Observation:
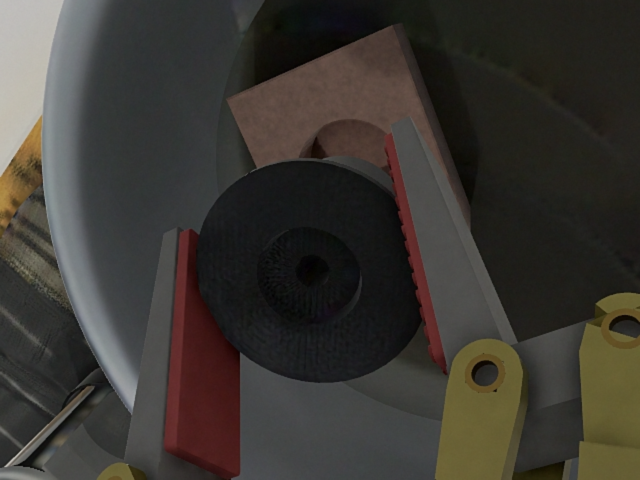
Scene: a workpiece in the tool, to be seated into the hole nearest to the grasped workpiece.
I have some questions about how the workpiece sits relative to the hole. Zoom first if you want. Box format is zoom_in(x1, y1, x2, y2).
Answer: zoom_in(230, 30, 500, 300)
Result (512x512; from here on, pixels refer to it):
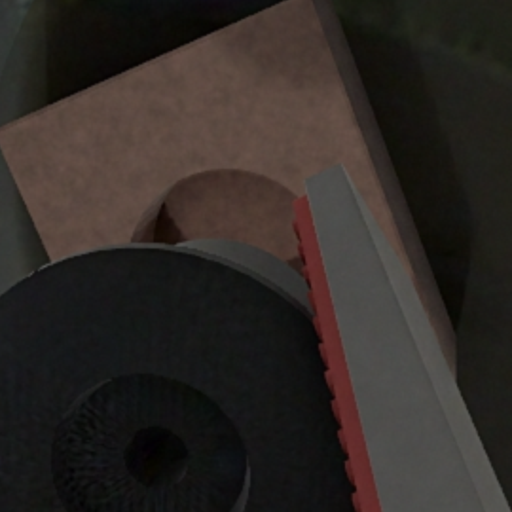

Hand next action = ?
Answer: Move the workpiece 9.9 mm left and 4.1 mm down in the image. Then guide it straight in.

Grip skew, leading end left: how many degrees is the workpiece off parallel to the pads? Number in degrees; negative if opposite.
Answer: 0

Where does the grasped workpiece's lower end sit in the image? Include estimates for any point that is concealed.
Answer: (215, 357)

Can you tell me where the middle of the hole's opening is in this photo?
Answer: (228, 273)

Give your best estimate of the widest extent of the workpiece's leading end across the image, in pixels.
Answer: 241 px

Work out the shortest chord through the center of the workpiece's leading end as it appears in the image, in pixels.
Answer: 226 px

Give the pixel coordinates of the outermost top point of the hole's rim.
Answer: (229, 168)

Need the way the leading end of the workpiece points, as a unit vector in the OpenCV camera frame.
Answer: [0.21, -0.33, 0.92]

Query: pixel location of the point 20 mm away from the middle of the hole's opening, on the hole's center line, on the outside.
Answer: (209, 298)

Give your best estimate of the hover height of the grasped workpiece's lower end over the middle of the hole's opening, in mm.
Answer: 67.6 mm

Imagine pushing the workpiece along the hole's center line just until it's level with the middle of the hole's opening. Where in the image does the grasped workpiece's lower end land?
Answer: (276, 256)

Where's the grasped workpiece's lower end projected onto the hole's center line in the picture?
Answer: (152, 378)
